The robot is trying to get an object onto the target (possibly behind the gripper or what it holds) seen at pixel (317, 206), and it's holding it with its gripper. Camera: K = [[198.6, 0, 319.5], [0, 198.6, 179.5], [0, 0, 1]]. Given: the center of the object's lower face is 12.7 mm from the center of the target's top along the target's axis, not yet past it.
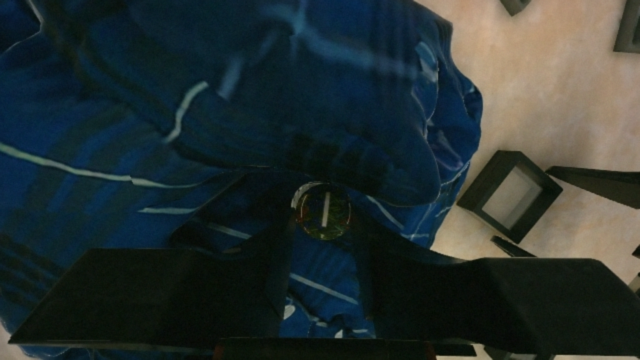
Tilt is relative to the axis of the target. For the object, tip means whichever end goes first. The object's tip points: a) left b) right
b
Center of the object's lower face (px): (325, 211)
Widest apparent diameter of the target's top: 52 px
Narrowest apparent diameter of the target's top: 49 px
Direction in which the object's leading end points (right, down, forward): [0.02, -0.20, 0.98]
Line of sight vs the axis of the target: 20°
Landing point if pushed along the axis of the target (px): (322, 206)
